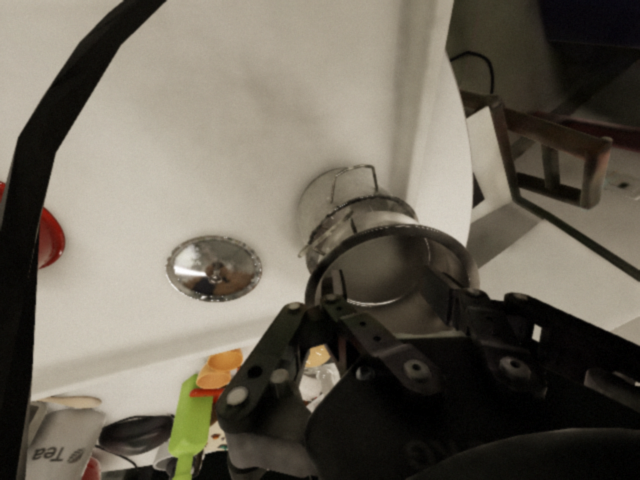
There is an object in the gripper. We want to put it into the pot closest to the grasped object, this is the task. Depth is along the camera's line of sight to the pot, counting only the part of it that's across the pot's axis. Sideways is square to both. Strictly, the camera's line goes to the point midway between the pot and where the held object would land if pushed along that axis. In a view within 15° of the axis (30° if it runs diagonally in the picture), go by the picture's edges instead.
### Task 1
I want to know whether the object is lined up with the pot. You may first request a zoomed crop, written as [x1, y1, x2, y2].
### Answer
[270, 170, 480, 380]
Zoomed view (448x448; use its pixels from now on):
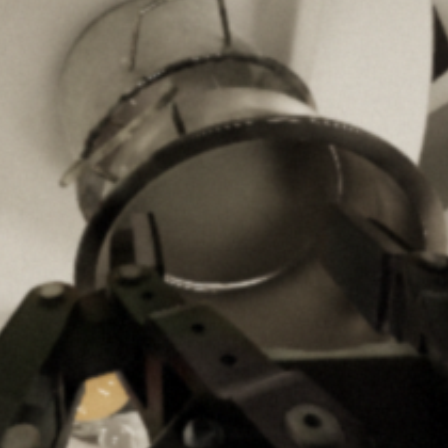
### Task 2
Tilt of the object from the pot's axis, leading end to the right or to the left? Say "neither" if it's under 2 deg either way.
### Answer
right
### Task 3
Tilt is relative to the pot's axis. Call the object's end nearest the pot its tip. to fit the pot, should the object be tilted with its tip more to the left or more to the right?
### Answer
left
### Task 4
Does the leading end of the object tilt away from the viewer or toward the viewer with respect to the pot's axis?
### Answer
away
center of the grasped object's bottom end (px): (223, 198)
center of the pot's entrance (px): (201, 170)
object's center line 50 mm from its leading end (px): (262, 300)
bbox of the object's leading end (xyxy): [106, 87, 343, 289]
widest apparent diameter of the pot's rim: 241 px
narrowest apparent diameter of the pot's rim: 172 px
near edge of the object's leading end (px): (170, 103)
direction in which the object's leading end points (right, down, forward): [0.00, -0.45, 0.89]
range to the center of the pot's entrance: 19.7 cm
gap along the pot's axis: 17 mm
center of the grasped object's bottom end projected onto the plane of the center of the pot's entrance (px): (205, 169)
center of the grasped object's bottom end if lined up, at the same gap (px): (219, 200)
